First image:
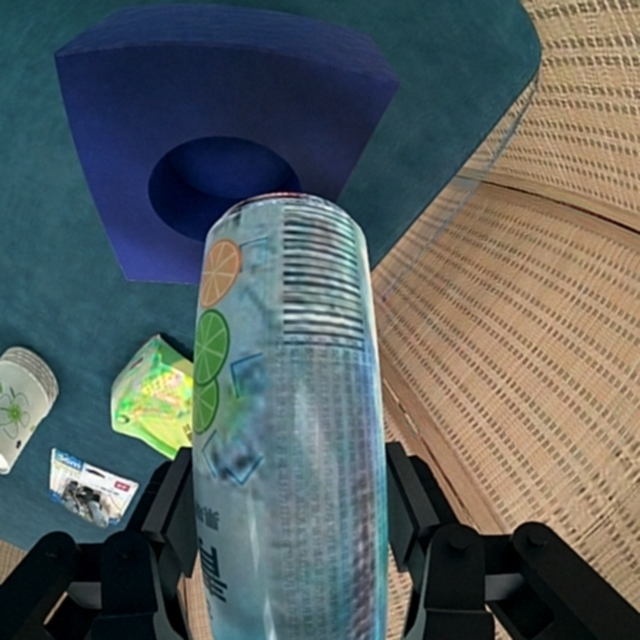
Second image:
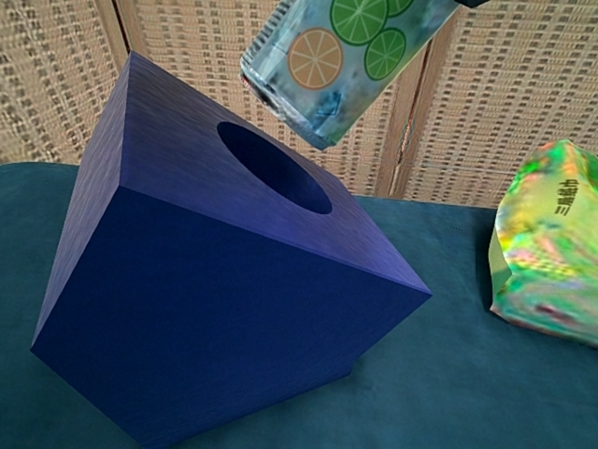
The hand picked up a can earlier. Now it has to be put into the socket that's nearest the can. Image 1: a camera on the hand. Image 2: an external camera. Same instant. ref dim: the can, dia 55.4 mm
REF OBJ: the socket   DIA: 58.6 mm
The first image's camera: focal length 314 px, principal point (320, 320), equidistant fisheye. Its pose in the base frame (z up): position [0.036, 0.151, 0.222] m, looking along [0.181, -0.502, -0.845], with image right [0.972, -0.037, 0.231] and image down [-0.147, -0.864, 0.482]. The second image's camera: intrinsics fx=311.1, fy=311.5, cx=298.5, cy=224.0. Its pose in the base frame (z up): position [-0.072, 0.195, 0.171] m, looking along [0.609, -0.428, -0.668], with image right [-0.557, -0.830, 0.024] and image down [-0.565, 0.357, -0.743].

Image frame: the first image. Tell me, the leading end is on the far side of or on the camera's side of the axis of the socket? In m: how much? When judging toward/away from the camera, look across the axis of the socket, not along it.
Far side, 0.002 m
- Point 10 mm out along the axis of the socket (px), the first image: (220, 220)
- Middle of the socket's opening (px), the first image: (223, 200)
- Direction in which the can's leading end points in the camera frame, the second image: [-0.65, 0.69, 0.31]
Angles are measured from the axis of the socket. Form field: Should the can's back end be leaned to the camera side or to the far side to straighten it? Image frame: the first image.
The back end should be leaned 4° to the camera side.
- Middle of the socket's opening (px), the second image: (278, 166)
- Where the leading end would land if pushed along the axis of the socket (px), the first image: (285, 206)
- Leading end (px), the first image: (285, 237)
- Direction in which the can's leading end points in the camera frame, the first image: [-0.04, -0.95, 0.32]
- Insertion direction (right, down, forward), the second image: [-0.61, 0.71, 0.35]
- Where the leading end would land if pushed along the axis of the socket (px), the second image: (263, 141)
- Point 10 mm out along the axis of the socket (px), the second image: (293, 147)
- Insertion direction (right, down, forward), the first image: [-0.06, -0.92, 0.38]
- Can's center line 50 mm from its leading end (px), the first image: (286, 380)
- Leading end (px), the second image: (282, 114)
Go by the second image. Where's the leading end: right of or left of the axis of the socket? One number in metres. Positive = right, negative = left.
-0.012
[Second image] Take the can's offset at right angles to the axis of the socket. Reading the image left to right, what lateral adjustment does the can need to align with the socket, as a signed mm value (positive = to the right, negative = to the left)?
+12 mm
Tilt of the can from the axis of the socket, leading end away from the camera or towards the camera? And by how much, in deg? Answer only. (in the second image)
Towards, 2°
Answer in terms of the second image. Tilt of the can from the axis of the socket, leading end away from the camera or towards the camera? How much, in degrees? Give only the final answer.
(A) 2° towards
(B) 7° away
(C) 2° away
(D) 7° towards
A
